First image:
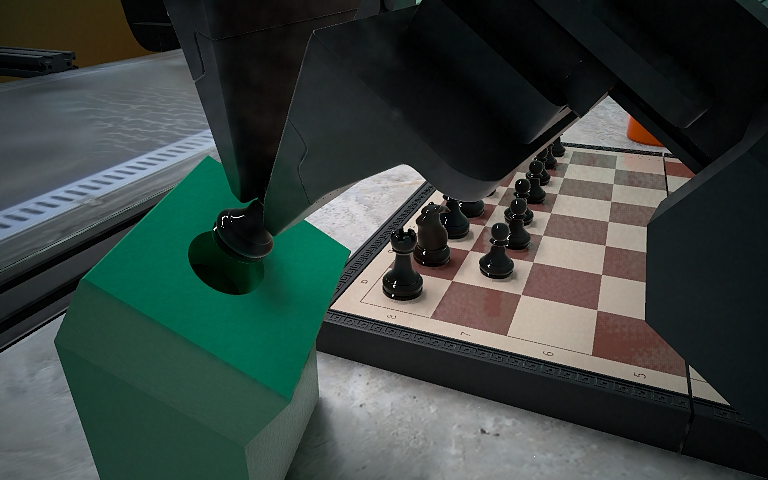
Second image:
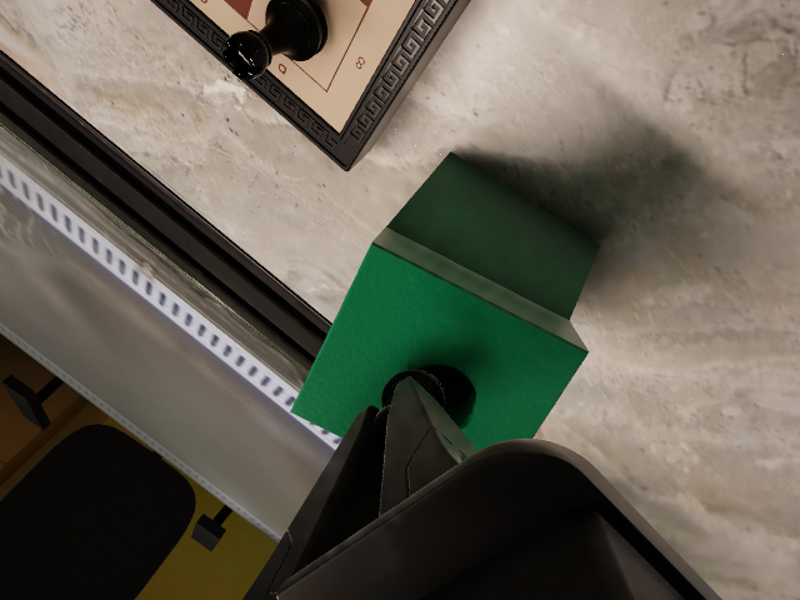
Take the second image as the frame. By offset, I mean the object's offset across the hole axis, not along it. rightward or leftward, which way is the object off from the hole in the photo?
leftward
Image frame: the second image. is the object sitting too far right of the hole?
no
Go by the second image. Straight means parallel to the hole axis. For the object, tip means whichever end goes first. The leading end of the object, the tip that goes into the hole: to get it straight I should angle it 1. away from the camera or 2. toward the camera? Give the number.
2
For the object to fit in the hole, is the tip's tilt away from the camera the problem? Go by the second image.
Yes
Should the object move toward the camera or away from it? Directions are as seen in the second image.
away
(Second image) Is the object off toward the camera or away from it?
toward
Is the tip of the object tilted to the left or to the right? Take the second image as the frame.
The tip is tilted to the right.
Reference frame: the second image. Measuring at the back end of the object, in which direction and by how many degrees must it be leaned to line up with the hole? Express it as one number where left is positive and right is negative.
-11.2°
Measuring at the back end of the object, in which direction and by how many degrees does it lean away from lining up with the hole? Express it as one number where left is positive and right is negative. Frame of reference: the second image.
+11.2°
